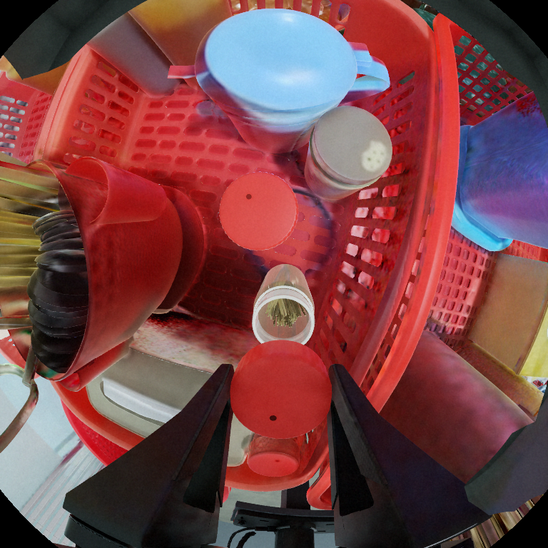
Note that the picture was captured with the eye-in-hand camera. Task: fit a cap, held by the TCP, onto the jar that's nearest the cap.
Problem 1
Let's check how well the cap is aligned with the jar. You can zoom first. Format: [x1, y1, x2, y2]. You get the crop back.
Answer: [200, 270, 390, 460]
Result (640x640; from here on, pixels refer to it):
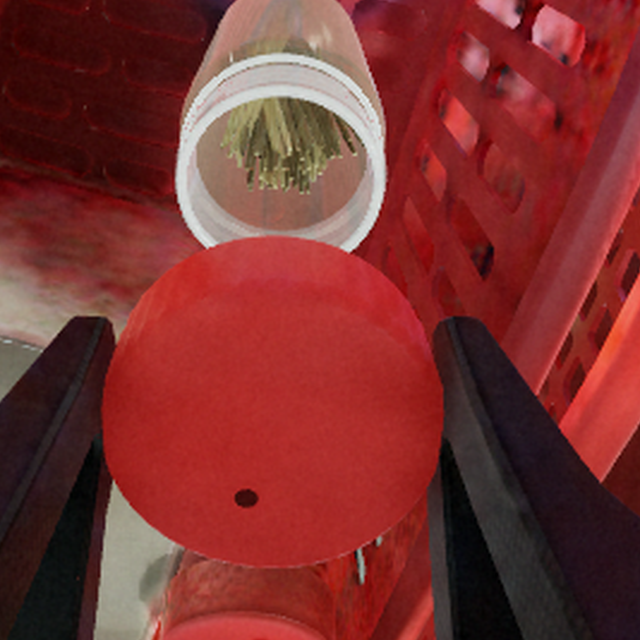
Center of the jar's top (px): (280, 186)
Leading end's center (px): (273, 381)
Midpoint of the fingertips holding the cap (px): (274, 348)
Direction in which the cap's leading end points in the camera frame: [0.03, -0.03, 1.00]
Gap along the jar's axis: 32.0 mm
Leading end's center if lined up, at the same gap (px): (275, 283)
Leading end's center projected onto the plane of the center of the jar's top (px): (278, 270)

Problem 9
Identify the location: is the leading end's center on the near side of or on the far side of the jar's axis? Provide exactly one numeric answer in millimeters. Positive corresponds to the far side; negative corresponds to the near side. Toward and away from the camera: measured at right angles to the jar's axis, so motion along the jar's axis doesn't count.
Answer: 15.7

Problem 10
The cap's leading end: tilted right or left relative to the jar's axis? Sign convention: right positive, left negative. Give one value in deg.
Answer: -1

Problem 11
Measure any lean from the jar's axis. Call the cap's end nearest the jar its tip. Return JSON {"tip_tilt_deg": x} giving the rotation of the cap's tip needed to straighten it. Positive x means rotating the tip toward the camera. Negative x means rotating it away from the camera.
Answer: {"tip_tilt_deg": 9}

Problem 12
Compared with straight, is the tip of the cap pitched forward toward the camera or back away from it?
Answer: The tip is pitched back away from the camera.
